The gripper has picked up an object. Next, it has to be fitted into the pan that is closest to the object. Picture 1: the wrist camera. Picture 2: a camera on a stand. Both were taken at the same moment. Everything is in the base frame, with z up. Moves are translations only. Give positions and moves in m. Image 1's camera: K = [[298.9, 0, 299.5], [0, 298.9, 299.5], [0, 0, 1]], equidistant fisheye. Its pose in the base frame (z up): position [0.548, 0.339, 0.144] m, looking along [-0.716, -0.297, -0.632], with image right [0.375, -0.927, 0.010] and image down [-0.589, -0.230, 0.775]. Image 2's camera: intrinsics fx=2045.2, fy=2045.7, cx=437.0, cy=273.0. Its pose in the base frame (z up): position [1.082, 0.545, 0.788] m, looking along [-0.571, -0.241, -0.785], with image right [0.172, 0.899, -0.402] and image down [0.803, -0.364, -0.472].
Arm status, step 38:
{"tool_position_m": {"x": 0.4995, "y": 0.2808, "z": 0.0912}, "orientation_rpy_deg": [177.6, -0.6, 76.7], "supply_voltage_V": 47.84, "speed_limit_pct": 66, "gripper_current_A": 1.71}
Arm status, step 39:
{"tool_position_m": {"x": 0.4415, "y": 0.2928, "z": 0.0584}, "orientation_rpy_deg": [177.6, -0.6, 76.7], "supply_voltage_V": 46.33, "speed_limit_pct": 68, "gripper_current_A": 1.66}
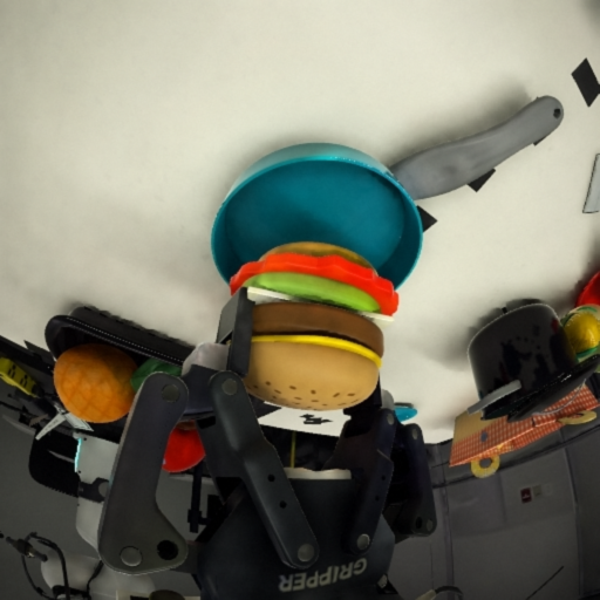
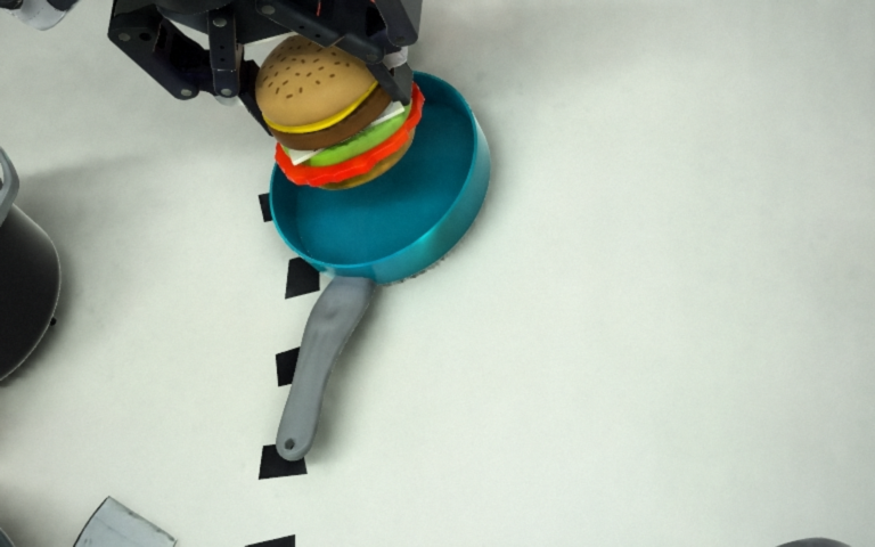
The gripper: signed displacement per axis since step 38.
{"x": -0.0580, "y": 0.0120, "z": -0.0328}

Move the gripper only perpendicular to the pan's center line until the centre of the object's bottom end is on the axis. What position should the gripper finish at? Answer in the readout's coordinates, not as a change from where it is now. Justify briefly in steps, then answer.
Now at {"x": 0.4415, "y": 0.2928, "z": 0.0584}
Move by {"x": 0.0005, "y": -0.0012, "z": 0.0000}
x: 0.4415 + 0.0005 = 0.4420
y: 0.2928 - 0.0012 = 0.2916
z: 0.0584 + 0.0000 = 0.0584
Answer: {"x": 0.4420, "y": 0.2916, "z": 0.0584}
